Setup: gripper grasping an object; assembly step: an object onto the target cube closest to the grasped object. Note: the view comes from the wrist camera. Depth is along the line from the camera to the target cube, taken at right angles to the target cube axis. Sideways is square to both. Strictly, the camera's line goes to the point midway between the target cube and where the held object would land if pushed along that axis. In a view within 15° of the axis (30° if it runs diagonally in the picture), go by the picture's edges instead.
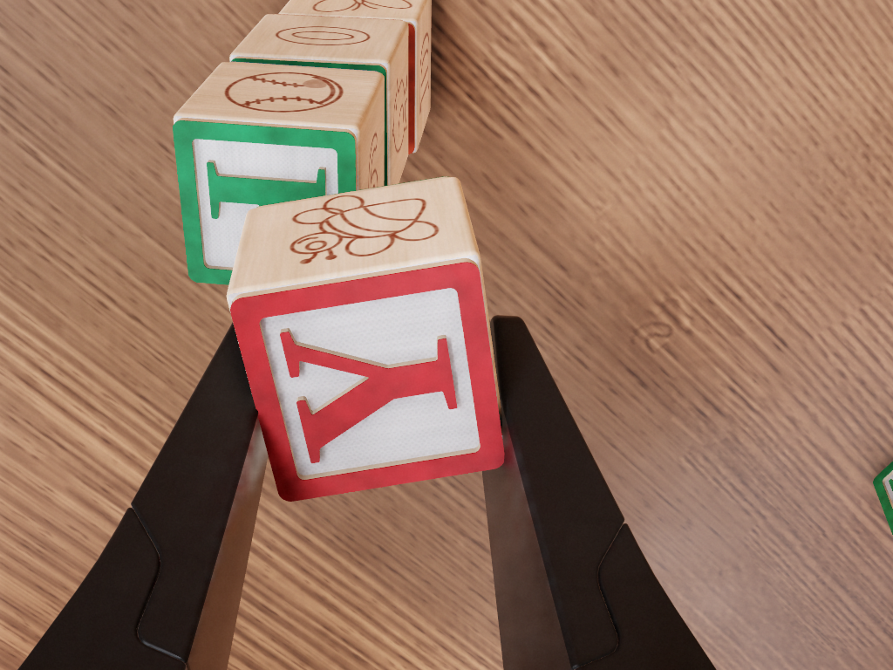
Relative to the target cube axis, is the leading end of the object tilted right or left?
left
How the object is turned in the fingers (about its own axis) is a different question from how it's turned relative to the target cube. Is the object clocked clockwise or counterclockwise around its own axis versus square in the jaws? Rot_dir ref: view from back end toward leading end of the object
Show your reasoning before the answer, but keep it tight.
Across its leading end, its midline runs from (270, 300) to (470, 268)
Square in the fingers, that would run from (268, 279) to (470, 289)
So it's rolled about 13° counterclockwise
Final answer: counterclockwise
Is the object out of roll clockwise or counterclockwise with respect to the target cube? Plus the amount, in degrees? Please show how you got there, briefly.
Across its leading end, its midline runs from (270, 300) to (470, 268)
Matched to the target cube, that would run from (268, 284) to (470, 284)
So it's rolled about 10° counterclockwise
Final answer: 10° counterclockwise
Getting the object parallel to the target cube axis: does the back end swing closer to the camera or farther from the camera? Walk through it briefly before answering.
Leading end at (370, 284)
20 mm back along its center line: (372, 350)
If it were straight, that would be at (346, 360)
The difference has a component of 18.2 px closer to the camera
At about 6.48 px/mm, that's 18.2 / 6.48 = 2.8 mm
Its back end leans asin(2.8 / 20) = 8° that way, so its leading end points farther from the camera
Final answer: farther
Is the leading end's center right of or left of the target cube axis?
right
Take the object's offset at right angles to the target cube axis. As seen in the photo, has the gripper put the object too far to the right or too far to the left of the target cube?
It has put it too far to the right.
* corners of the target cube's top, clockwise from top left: (170, 119), (355, 132), (357, 295), (188, 282)
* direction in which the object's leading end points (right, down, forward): [-0.08, -0.46, 0.88]
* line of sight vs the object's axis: 25°
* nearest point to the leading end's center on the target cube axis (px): (235, 270)
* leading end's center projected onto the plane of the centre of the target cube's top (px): (389, 223)
